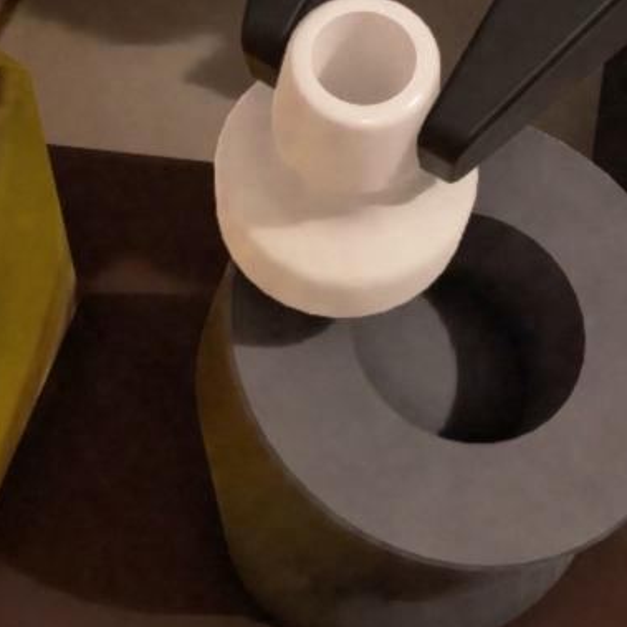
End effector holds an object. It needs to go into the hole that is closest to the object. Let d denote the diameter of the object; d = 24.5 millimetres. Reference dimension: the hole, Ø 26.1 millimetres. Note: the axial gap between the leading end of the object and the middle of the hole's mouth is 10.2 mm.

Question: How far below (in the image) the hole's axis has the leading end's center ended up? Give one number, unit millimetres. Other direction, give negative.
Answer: -8.4
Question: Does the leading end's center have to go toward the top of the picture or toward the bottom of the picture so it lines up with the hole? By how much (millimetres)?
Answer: down, 8.4 mm
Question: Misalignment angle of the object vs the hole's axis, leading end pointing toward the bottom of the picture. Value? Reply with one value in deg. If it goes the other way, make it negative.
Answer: -1
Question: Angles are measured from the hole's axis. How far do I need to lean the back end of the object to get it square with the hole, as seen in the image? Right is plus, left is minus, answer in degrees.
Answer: 10°
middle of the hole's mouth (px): [468, 324]
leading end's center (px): [340, 202]
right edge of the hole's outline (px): [585, 330]
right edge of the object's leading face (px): [464, 202]
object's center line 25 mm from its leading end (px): [360, 78]
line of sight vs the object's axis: 24 deg
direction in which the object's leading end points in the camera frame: [0.02, 0.30, 0.95]
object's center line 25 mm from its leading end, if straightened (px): [410, 74]
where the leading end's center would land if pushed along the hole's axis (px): [318, 242]
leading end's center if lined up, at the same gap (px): [501, 290]
